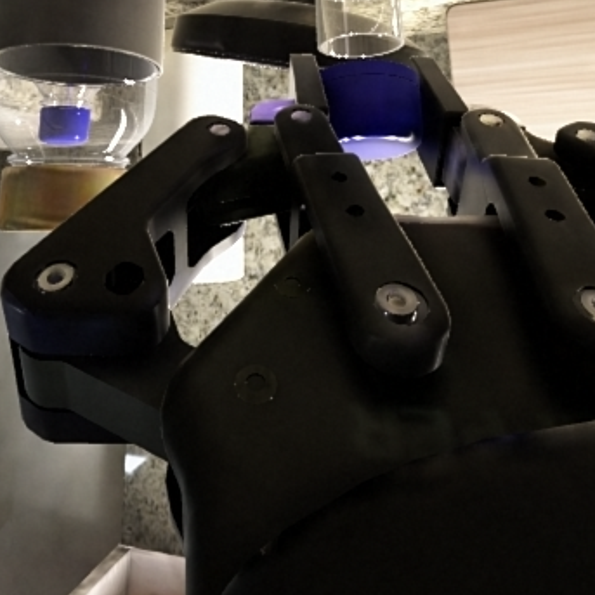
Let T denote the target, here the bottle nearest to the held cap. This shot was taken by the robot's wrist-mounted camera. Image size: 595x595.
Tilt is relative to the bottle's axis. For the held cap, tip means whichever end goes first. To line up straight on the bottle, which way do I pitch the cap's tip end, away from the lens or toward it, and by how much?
Toward the lens, 9°
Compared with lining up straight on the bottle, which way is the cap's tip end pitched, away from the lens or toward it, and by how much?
Away from the lens, 9°
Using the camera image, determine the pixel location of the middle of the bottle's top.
(360, 45)
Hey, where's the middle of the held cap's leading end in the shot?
(363, 81)
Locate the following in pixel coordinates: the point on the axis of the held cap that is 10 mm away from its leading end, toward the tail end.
(366, 114)
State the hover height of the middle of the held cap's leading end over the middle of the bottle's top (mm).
11
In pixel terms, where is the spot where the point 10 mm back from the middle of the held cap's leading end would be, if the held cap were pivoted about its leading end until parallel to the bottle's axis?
(366, 115)
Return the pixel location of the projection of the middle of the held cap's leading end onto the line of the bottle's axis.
(363, 82)
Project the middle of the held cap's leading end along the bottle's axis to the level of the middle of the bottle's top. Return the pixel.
(361, 44)
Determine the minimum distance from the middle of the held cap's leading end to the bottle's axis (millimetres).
2
